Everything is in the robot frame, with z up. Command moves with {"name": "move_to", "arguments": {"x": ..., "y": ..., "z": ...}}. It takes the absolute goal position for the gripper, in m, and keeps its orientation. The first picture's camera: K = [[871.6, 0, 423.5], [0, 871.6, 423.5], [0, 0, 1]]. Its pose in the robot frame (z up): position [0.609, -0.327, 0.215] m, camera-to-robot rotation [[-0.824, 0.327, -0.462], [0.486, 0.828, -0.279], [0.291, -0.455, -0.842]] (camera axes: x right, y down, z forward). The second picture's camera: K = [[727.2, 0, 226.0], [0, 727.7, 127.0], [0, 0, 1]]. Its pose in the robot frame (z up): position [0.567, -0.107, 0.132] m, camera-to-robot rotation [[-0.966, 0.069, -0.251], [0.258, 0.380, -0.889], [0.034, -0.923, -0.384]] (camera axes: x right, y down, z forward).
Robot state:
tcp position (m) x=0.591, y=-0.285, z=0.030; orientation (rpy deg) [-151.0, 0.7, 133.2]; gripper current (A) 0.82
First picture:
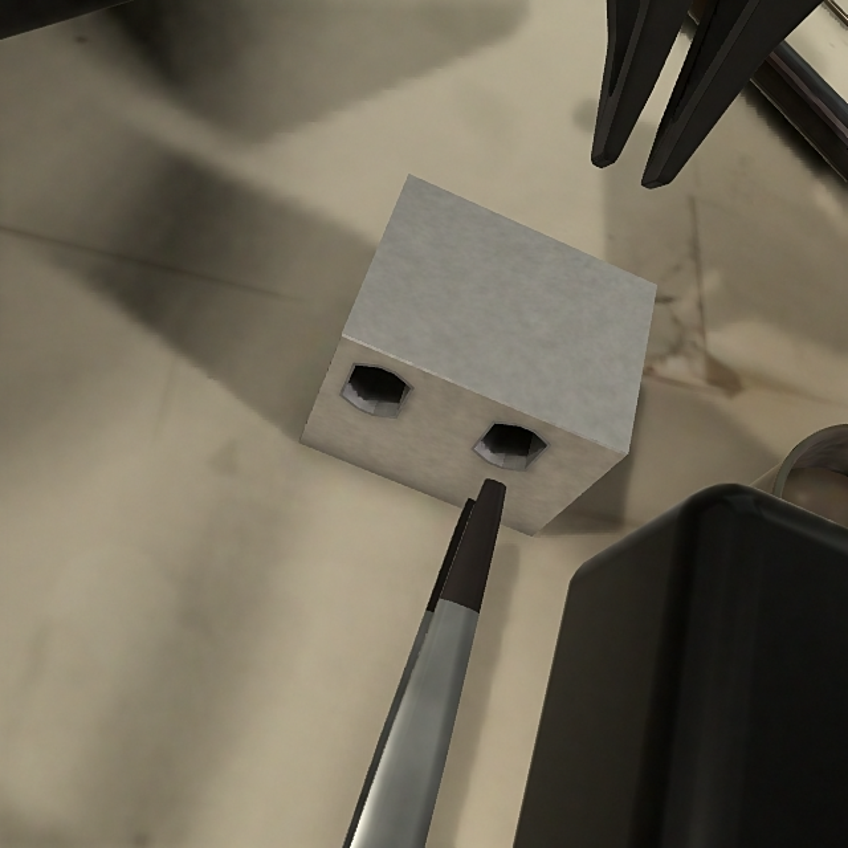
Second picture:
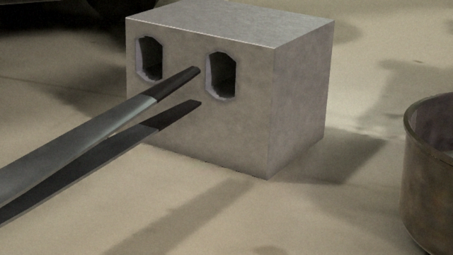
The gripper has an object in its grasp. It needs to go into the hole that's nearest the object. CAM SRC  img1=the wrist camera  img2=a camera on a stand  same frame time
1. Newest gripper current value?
0.82 A

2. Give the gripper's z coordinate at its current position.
0.030 m

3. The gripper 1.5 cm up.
{"name": "move_to", "arguments": {"x": 0.591, "y": -0.285, "z": 0.045}}
